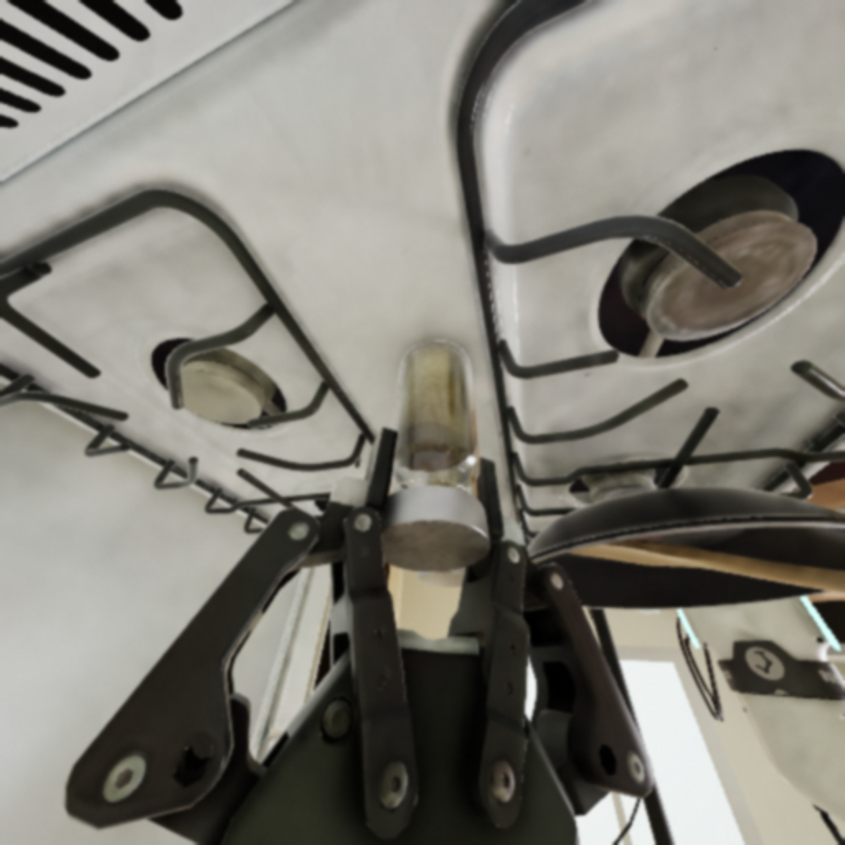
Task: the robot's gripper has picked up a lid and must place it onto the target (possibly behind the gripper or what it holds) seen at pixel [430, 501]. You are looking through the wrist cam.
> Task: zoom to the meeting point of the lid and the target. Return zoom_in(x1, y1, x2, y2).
zoom_in(330, 390, 530, 590)
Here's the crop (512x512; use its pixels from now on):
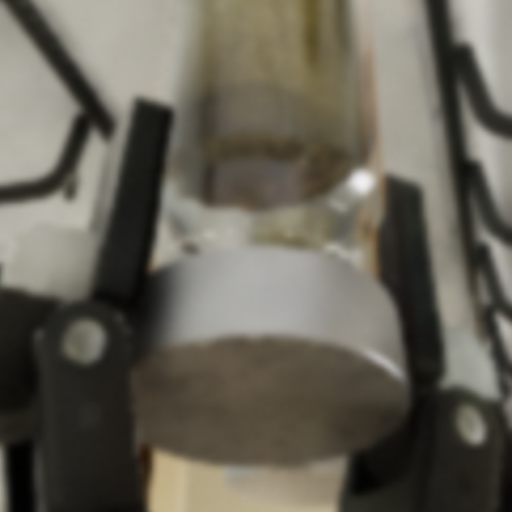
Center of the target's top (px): (257, 287)
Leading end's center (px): (256, 325)
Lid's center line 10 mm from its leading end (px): (257, 386)
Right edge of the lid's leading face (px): (396, 326)
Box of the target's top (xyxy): [141, 226, 379, 335]
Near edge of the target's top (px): (260, 226)
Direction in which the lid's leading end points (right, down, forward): [0.01, -0.68, 0.73]
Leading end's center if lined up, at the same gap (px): (256, 320)
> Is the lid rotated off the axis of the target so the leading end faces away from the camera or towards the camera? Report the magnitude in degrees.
6° away
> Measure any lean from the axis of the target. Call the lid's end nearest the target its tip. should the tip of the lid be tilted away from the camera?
no
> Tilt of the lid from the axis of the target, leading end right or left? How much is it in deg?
3° left
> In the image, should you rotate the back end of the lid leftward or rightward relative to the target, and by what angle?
Leftward, 3°
